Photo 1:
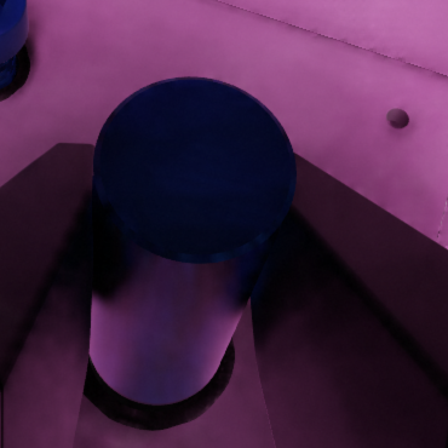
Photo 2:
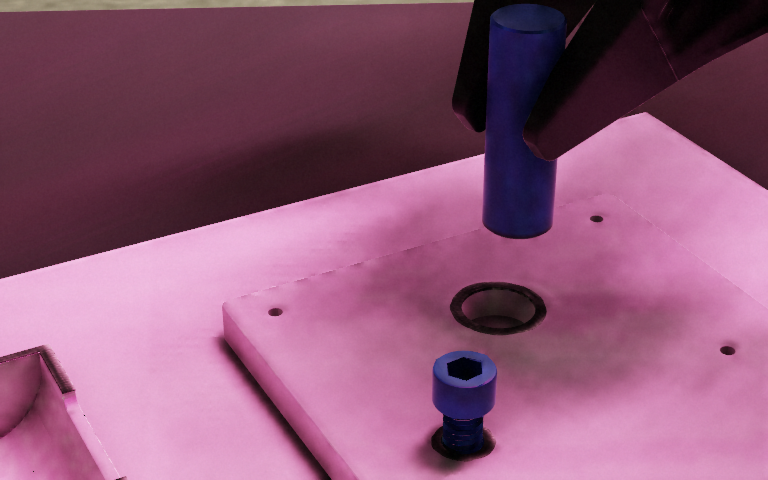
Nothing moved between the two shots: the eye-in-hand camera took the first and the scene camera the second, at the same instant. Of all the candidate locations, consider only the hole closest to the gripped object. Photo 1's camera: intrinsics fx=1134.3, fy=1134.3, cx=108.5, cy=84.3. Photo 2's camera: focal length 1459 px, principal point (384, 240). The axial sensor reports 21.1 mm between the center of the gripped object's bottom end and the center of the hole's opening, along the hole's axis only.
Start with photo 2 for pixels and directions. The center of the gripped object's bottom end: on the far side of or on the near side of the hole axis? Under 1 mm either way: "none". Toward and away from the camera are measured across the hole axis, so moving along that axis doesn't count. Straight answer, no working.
far side

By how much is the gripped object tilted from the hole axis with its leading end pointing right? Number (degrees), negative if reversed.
0

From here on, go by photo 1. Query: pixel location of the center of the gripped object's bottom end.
(155, 336)

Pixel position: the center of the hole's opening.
(151, 347)

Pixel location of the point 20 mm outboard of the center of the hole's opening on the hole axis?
(161, 301)

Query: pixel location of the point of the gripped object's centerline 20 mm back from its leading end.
(167, 282)

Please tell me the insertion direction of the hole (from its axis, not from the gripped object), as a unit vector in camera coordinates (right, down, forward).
[-0.02, 0.48, 0.88]

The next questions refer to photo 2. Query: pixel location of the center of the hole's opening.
(498, 307)

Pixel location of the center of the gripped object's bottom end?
(517, 222)

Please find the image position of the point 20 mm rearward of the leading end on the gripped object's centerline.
(521, 143)

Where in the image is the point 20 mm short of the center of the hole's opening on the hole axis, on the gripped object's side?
(501, 233)

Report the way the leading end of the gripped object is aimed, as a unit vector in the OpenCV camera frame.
[0.00, 0.86, 0.51]

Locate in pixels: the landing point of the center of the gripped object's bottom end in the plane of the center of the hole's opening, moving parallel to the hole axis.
(513, 300)

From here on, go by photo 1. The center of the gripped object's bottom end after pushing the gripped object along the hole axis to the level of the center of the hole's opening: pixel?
(146, 381)
